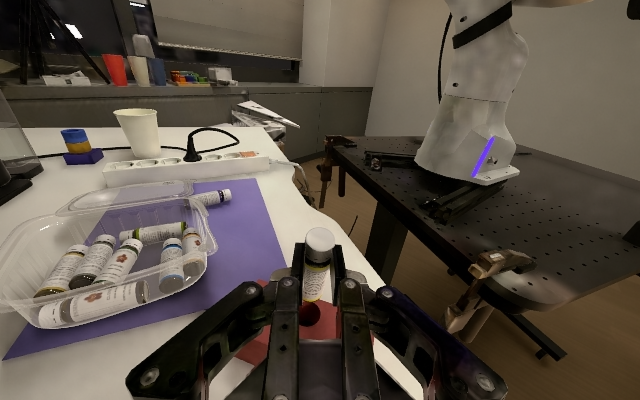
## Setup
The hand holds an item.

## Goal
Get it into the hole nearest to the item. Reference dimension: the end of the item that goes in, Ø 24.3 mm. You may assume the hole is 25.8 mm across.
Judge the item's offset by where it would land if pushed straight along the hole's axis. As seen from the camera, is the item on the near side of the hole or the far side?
far
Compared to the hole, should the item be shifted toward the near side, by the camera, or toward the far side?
Toward the near side, 9.6 mm.
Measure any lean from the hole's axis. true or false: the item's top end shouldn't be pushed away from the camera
false
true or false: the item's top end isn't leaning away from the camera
true
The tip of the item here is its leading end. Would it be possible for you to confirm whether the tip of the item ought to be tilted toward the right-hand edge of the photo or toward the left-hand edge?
It ought to be tilted toward the right-hand edge.
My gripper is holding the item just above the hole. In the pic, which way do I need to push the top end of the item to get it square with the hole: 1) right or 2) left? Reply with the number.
2
